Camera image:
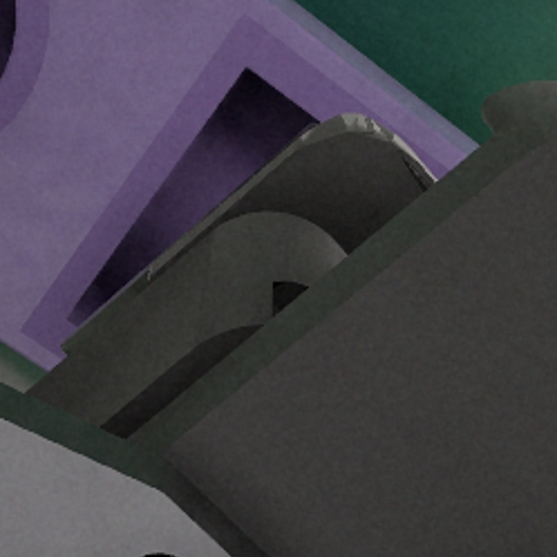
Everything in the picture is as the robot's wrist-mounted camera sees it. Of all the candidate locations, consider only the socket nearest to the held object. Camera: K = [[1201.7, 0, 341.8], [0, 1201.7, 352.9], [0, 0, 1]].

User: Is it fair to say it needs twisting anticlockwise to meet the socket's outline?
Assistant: Yes

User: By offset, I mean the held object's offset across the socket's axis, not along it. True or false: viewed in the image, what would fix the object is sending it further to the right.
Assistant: False

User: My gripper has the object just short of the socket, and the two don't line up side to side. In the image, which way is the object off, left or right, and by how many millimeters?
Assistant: Right, 4.1 mm

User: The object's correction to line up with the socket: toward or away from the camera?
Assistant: Toward

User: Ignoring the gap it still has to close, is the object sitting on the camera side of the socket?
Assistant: No

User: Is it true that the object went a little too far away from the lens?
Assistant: Yes
